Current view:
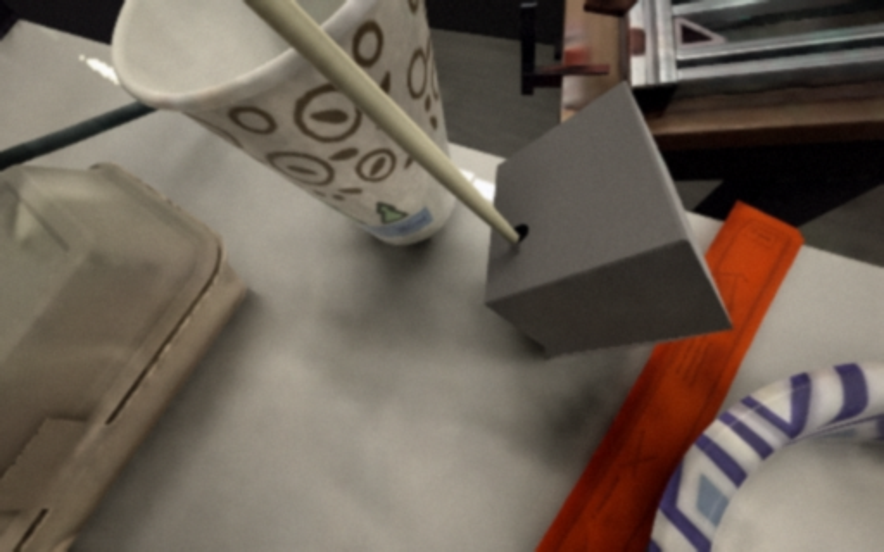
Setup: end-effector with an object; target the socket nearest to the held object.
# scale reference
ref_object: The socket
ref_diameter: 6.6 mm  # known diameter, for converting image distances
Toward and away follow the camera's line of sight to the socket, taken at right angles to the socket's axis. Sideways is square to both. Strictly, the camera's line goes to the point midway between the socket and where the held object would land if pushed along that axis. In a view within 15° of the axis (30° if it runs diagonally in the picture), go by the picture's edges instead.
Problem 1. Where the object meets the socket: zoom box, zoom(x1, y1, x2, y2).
zoom(440, 140, 620, 320)
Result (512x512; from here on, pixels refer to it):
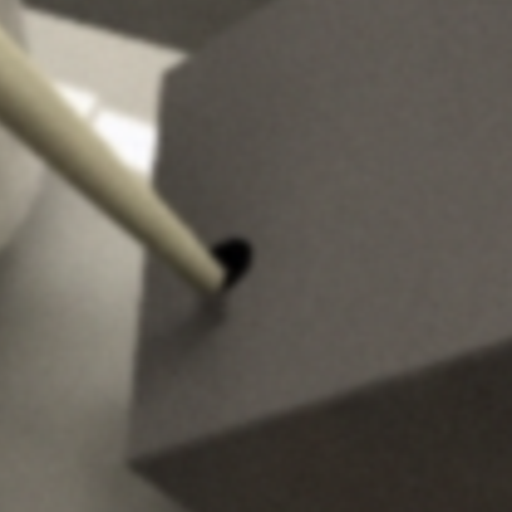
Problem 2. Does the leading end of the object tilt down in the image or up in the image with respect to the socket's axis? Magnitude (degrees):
Down, 1°
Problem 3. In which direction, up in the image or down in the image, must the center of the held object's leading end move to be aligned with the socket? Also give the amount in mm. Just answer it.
Up, 1.5 mm
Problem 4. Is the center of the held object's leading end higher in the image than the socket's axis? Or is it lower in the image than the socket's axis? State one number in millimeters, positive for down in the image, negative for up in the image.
1.5
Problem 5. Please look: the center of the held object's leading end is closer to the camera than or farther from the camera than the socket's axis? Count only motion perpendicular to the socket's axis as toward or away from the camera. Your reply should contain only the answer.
Closer
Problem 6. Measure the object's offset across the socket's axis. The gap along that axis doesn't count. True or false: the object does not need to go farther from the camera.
False
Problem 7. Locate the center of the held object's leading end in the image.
[213, 283]
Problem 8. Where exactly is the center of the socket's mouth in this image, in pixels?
[221, 267]
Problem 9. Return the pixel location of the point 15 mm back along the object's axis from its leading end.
[105, 178]
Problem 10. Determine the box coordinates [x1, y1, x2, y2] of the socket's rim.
[191, 238, 252, 297]
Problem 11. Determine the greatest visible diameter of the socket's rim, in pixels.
74 px
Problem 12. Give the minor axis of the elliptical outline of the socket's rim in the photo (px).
43 px
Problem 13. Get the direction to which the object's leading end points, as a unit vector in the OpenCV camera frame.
[0.70, 0.50, 0.52]
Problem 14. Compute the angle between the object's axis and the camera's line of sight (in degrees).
53°
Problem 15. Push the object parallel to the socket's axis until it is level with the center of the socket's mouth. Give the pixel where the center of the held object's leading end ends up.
[227, 296]
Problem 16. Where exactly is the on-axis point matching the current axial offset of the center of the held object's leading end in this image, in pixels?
[207, 254]
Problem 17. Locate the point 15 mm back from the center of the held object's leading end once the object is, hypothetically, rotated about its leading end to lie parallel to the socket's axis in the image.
[104, 180]
